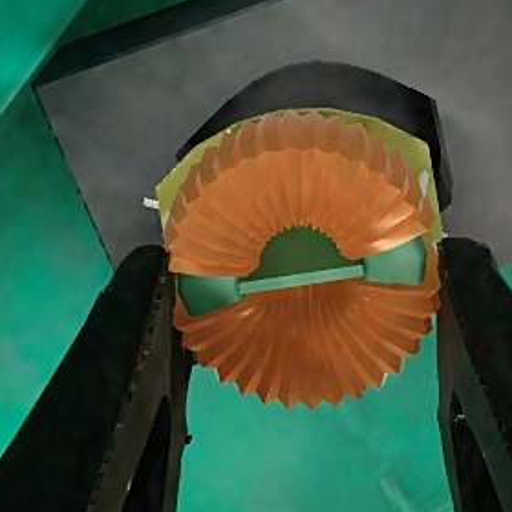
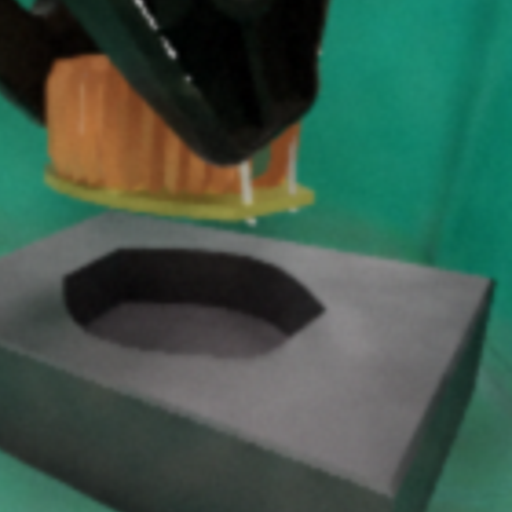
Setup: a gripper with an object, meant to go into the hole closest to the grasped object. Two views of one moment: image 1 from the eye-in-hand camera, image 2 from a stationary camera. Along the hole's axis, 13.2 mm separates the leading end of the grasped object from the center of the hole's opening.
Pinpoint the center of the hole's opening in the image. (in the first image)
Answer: [320, 171]
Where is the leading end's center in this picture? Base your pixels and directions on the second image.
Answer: [165, 191]
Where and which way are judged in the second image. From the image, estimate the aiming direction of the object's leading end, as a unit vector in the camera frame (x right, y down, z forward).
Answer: [-0.04, 0.94, 0.33]
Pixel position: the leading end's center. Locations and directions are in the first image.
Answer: [298, 222]
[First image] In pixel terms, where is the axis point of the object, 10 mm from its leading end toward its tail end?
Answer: [297, 259]
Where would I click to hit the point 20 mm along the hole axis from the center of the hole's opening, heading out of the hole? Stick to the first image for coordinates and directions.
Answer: [327, 251]
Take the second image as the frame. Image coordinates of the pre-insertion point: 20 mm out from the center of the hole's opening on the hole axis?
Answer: [181, 140]
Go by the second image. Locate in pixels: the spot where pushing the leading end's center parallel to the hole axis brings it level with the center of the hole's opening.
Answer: [168, 285]
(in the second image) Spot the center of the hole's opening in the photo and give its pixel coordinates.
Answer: [184, 292]
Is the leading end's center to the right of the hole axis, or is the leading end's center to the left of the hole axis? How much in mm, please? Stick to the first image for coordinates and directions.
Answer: 3.1 mm left
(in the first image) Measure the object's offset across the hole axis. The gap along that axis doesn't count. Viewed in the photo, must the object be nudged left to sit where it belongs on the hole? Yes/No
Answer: No
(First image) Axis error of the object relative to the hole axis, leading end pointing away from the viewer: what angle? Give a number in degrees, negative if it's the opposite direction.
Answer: +7
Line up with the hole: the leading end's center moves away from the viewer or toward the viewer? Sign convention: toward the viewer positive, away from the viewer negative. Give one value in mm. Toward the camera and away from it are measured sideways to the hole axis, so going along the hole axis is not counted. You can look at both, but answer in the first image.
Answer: +0.1
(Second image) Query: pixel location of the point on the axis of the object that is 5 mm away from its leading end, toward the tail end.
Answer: [167, 152]
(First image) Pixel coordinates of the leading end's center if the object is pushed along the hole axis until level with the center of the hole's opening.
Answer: [297, 172]
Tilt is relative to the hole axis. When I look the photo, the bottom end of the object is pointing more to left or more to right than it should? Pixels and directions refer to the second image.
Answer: left
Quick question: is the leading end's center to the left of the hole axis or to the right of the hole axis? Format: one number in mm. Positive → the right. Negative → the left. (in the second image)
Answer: -2.1
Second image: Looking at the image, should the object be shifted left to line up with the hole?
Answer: No
